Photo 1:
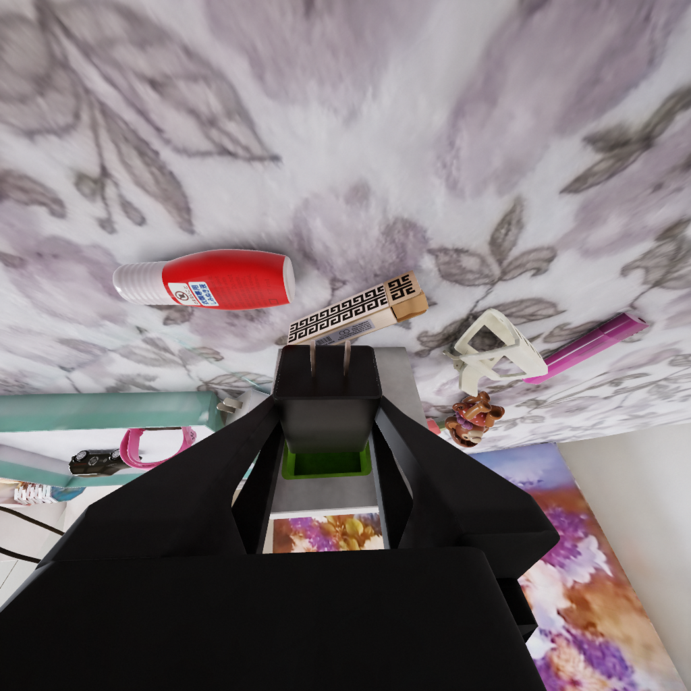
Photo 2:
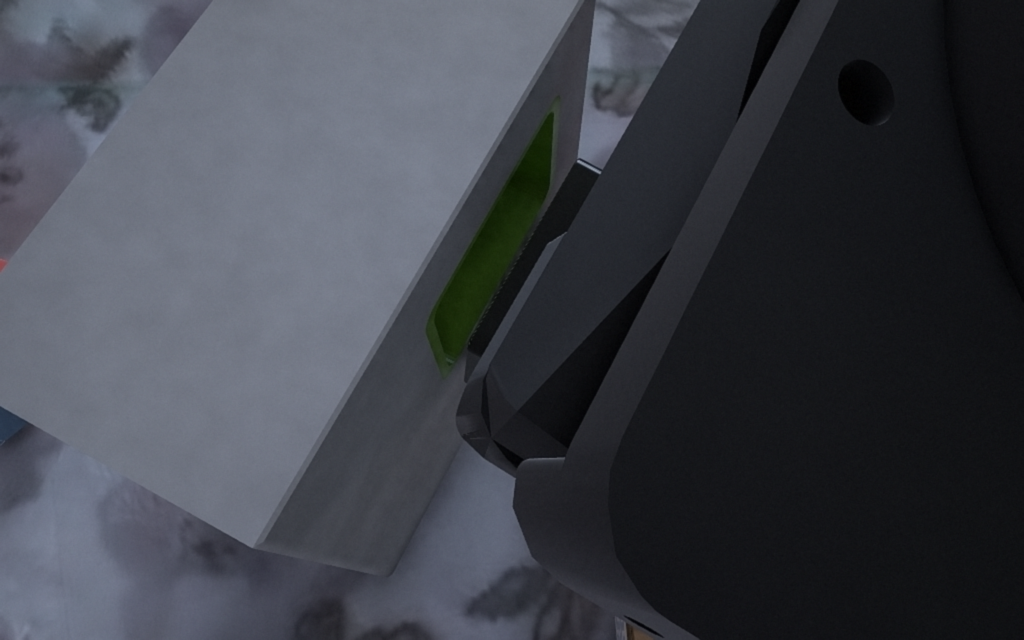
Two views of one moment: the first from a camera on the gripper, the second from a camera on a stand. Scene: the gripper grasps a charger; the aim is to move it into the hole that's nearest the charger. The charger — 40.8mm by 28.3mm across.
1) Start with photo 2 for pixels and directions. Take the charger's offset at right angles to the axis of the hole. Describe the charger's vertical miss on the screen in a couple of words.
Too far down
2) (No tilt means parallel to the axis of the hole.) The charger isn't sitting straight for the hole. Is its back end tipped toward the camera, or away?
Away
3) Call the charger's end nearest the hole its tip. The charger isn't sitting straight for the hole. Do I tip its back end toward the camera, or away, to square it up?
Toward
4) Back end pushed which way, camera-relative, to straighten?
Toward the camera.
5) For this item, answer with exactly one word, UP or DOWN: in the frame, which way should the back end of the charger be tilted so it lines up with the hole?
UP
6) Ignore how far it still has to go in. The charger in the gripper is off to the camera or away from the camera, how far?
Away from the camera, 7.1 mm.
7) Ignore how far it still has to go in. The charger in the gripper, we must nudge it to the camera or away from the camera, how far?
To the camera, 7.1 mm.
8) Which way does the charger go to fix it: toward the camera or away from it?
Toward the camera, 7.1 mm.
